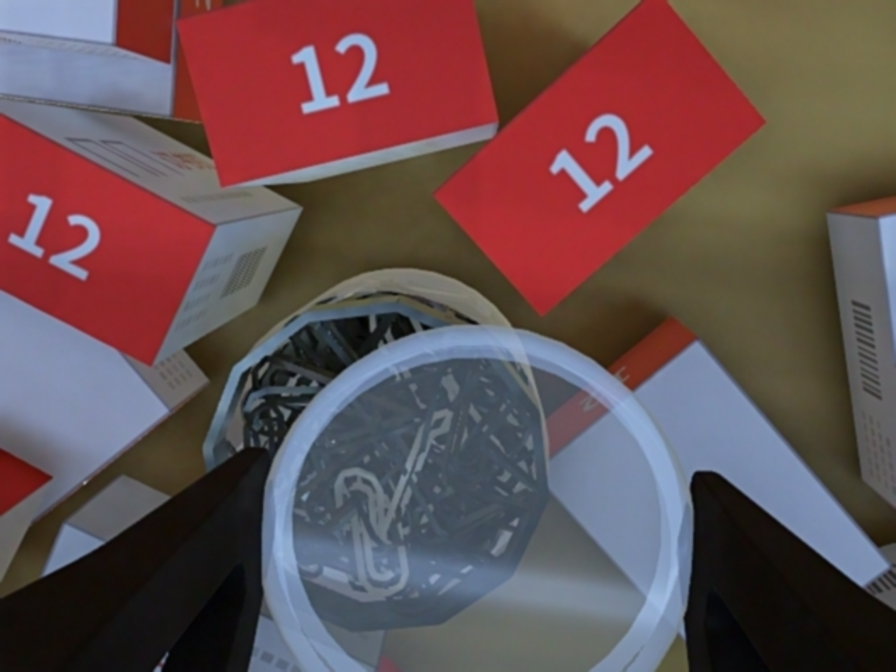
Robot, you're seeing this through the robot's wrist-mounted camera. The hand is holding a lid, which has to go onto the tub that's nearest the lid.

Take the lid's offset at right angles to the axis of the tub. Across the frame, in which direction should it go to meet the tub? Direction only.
left

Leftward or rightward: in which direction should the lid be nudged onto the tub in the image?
Leftward

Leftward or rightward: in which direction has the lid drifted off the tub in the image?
Rightward

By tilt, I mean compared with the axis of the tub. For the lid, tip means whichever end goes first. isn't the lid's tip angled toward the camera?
no

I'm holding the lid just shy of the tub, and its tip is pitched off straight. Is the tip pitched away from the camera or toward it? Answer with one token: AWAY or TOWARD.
AWAY

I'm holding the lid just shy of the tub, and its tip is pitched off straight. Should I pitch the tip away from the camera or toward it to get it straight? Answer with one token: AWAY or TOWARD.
TOWARD

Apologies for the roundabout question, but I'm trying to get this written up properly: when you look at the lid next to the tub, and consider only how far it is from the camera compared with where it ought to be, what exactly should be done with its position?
Move it closer to the camera
